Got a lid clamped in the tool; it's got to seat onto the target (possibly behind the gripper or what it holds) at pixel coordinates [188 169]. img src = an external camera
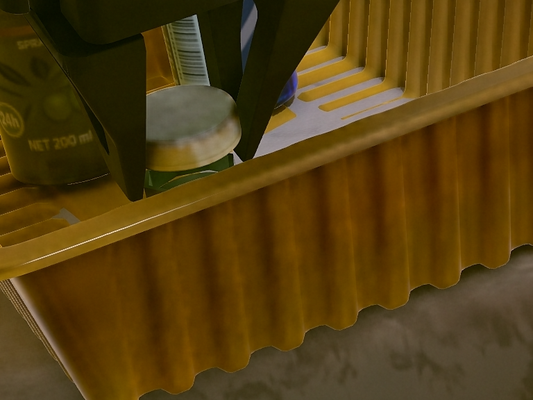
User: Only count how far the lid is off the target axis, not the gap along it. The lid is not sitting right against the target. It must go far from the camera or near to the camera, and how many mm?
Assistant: Far from the camera, by 2.2 mm.
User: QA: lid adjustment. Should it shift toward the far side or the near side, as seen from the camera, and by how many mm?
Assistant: Far side, 2.2 mm
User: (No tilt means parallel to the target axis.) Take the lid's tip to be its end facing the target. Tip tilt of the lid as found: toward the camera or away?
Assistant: As found, the tip is tilted 8° away from the camera.
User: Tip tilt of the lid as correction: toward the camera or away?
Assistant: As correction, the tip should be tilted 8° toward the camera.
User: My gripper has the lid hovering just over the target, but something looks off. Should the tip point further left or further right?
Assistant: Further right.
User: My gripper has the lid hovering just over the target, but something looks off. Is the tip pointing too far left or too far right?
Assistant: Too far left.
